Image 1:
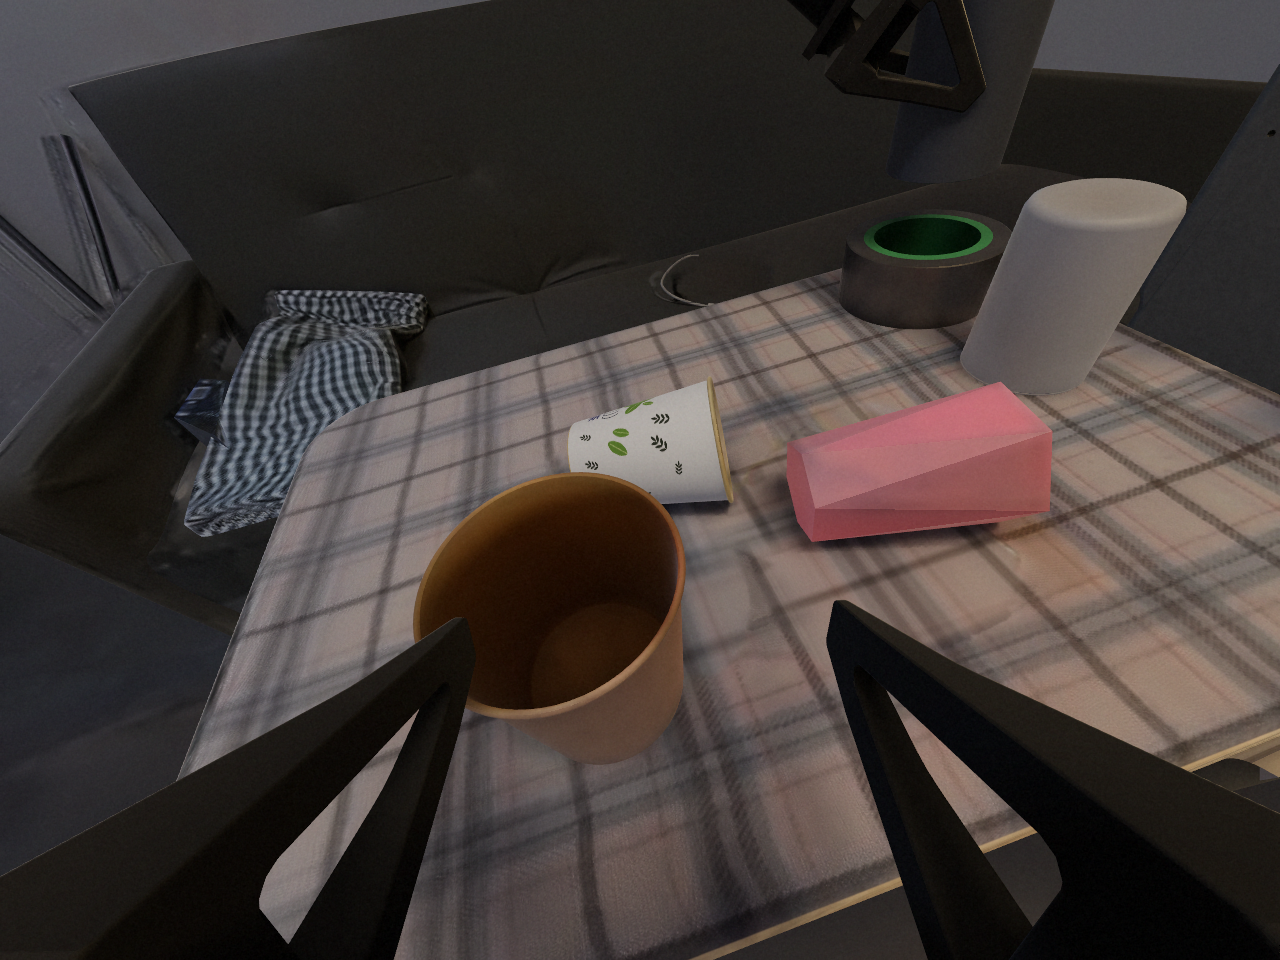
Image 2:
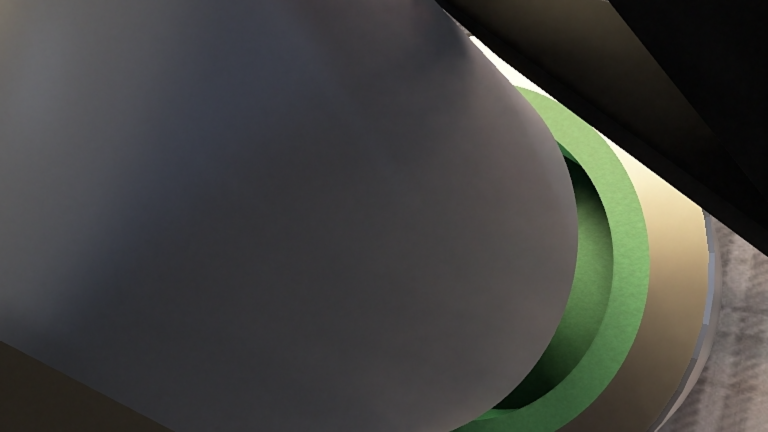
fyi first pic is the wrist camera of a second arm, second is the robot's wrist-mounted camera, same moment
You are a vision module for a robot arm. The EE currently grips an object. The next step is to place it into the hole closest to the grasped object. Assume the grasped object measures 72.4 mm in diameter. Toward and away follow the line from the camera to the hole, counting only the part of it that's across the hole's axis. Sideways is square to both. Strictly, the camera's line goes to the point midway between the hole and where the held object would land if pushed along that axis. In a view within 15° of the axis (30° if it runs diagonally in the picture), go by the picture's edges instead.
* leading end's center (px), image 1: (940, 166)
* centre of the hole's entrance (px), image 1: (925, 235)
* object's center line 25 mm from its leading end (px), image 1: (952, 123)
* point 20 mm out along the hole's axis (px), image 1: (933, 207)
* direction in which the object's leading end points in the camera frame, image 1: [0.16, 0.67, 0.73]
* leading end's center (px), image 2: (378, 238)
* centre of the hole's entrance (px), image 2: (453, 261)
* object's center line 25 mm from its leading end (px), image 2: (309, 217)
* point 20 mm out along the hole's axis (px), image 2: (421, 252)
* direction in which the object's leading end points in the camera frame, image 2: [0.42, 0.16, 0.89]
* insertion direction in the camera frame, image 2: [0.43, 0.15, 0.89]
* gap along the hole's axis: 48.4 mm
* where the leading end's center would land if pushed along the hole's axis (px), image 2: (467, 262)
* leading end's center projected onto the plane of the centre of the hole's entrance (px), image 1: (921, 236)
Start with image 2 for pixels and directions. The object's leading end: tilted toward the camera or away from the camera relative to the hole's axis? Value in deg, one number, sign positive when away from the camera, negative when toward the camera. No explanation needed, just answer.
1
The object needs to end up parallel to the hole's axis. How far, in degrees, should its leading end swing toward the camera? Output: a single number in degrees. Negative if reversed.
1
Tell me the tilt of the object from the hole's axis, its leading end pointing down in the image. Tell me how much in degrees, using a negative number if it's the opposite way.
1
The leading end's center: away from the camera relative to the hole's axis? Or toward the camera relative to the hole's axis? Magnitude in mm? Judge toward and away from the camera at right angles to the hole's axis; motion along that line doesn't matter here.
3.4 mm toward
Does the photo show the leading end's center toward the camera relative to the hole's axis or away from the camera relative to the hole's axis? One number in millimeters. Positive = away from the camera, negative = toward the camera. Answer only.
-3.4
